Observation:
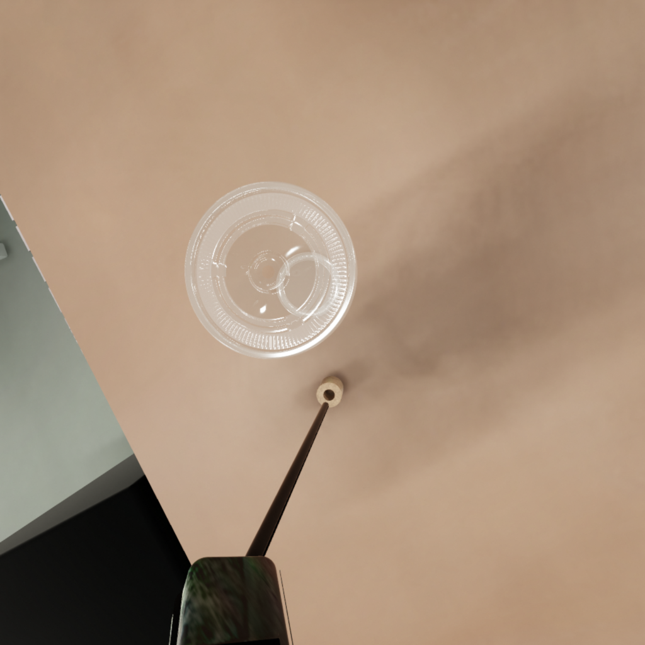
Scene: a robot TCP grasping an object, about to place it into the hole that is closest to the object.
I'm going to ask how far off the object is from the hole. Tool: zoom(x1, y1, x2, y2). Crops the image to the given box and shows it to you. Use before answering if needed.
zoom(290, 350, 390, 450)
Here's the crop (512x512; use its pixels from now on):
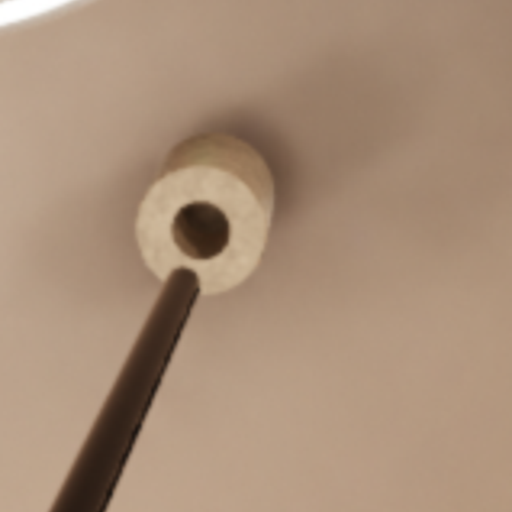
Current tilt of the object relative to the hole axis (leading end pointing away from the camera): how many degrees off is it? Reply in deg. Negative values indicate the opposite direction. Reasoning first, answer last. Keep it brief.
If it were straight, the object would be seen about 19° from end-on
It's seen about 19° from end-on
Its back end leans 19 - 19 = 0°
Answer: 0
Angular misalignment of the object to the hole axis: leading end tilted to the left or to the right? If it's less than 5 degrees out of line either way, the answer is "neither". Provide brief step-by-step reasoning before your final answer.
Leading end at [183, 284]
50 mm back along its center line: [131, 396]
If it were straight, that would be at [142, 406]
The difference has a component of 13.5 px to the left
At about 7.53 px/mm, that's 13.5 / 7.53 = 1.8 mm
Its back end leans asin(1.8 / 50) = 2° that way, so its leading end points to the right
Answer: neither
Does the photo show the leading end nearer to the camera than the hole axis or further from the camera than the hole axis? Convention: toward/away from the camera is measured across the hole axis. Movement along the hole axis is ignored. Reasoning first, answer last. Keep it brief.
Leading end at [183, 284], hole at [200, 230]
Gap along the axis ≈ 35.5 mm
Pushed straight in, it lands at [204, 222]
Its miss has a component of 9.0 px nearer to the camera
Scale that way ≈ 5.27 px/mm
Offset = 9.0 / 5.27 = 1.7 mm
Answer: nearer
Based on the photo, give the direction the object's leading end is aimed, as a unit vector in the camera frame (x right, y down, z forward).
[0.15, -0.04, 0.99]
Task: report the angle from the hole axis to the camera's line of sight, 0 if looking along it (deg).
17
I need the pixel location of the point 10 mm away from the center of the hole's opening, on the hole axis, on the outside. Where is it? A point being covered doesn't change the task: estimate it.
[195, 246]
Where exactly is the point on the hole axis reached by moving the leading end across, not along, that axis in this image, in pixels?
[179, 293]
